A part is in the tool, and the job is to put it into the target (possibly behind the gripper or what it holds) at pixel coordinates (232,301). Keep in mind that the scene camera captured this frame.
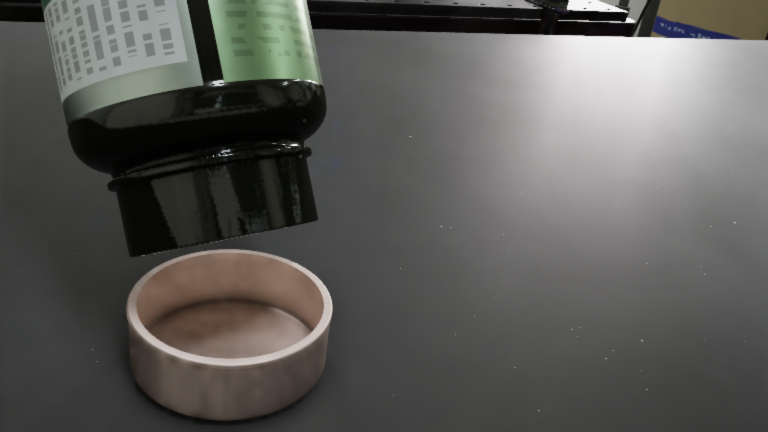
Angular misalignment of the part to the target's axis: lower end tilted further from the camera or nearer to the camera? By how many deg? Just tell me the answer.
nearer, 29.3°

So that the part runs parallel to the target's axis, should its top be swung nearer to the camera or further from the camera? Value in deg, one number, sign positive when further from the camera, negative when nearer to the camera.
-29.3

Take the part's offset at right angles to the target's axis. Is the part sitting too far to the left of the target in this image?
Yes

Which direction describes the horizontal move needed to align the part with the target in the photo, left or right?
Right

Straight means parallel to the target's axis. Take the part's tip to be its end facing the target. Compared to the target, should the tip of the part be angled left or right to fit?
Left.

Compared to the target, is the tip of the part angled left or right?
Right.

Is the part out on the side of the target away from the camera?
Yes

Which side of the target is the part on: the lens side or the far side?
the far side

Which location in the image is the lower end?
(226, 238)

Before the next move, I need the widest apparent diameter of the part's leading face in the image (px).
192 px

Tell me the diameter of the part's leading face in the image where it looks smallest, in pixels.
2 px

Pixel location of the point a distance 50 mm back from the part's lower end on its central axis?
(187, 45)

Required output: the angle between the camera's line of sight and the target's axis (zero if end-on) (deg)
55.2°

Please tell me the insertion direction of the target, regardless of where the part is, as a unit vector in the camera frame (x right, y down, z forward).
[-0.11, 0.88, 0.46]

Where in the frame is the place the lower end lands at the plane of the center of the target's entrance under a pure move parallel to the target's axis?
(225, 299)

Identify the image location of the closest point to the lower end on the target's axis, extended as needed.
(233, 240)
